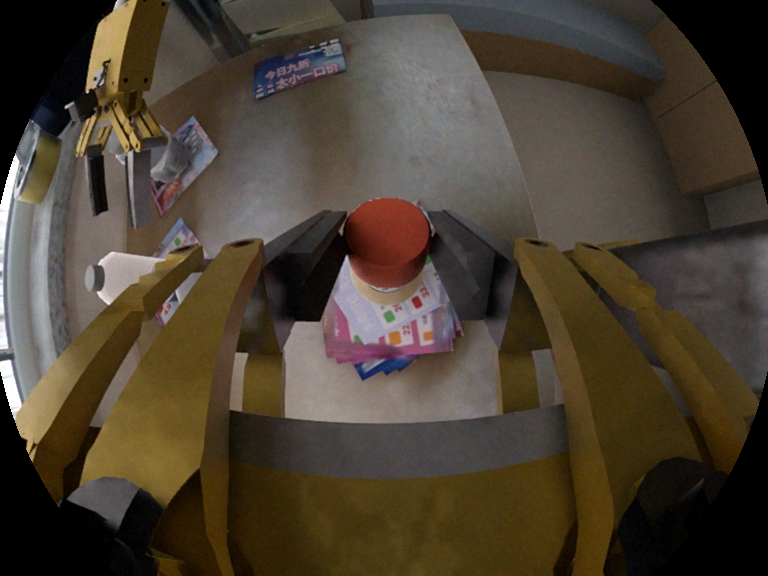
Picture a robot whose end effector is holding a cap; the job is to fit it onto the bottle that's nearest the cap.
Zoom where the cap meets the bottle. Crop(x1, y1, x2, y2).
crop(320, 180, 440, 300)
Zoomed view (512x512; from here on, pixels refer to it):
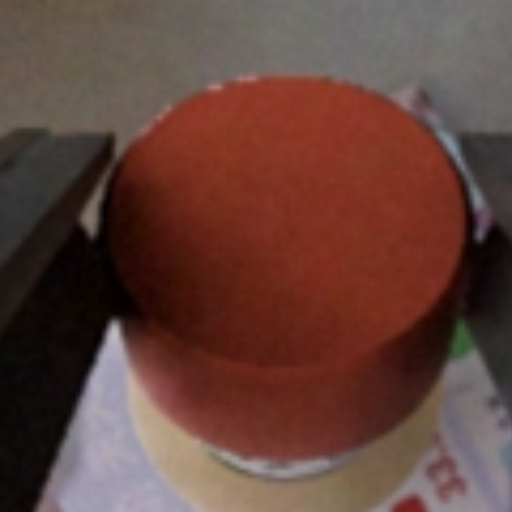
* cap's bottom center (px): (287,306)
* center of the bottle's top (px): (285,353)
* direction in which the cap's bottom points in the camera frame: [0.02, 0.39, 0.92]
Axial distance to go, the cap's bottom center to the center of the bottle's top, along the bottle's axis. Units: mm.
Unclear from nearly end-on: probably 19 to 36 mm. A look from the side would help.
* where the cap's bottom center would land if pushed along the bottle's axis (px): (287,336)
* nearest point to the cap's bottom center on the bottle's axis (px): (286,327)
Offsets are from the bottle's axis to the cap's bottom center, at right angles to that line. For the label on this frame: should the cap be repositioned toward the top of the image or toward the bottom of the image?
Bottom
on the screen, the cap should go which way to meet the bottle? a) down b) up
a
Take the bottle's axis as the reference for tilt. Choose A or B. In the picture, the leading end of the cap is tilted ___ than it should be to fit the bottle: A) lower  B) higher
A
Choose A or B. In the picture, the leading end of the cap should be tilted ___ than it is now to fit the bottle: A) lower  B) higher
B
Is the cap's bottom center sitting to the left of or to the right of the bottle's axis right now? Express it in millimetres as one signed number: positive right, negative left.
0.2
